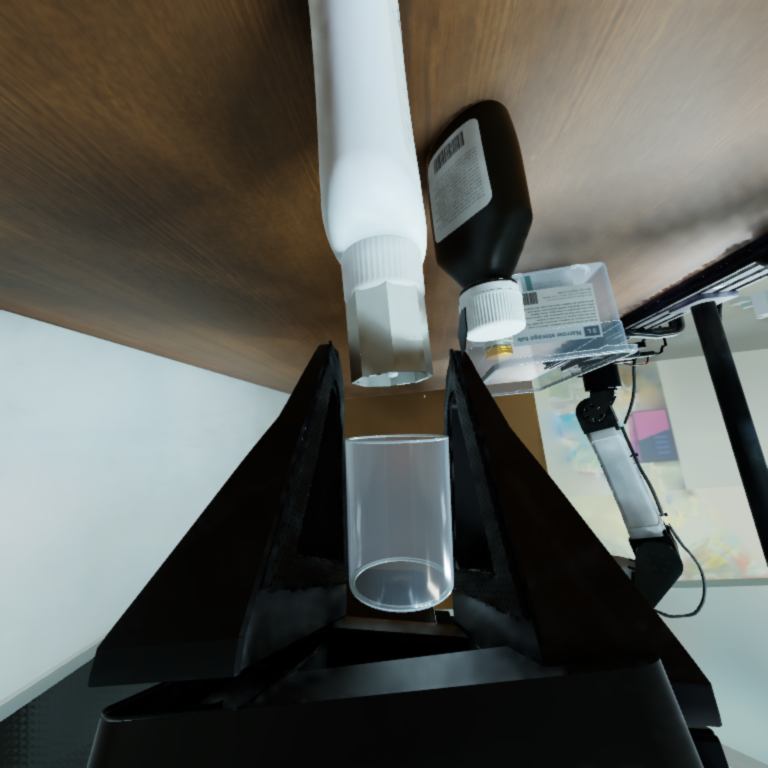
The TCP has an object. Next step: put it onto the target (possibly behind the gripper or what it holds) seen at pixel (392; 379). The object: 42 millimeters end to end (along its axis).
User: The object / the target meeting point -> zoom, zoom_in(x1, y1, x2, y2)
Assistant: zoom_in(160, 300, 550, 690)
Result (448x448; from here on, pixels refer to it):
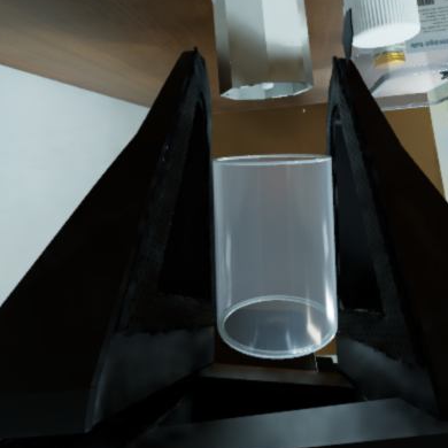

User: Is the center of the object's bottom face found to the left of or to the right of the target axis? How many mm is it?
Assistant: 0.6 mm left

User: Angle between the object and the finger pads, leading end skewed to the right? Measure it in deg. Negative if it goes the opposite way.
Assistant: -1

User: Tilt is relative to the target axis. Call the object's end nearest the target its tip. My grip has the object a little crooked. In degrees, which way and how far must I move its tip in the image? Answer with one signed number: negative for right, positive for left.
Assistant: 4°

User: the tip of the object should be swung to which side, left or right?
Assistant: left

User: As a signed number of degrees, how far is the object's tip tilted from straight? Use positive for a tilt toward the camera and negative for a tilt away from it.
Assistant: +3°

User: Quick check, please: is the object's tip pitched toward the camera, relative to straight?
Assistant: Yes

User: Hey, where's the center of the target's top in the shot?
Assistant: (267, 91)

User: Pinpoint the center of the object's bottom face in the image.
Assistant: (271, 157)

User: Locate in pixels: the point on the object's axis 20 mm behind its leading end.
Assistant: (274, 235)

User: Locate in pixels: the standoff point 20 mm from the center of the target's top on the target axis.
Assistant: (274, 166)

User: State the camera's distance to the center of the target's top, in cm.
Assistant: 10.0 cm

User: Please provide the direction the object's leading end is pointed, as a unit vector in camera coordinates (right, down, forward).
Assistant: [-0.03, -0.99, 0.11]

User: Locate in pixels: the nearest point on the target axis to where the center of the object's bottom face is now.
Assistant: (273, 157)

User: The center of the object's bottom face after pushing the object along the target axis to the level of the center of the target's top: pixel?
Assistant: (265, 91)
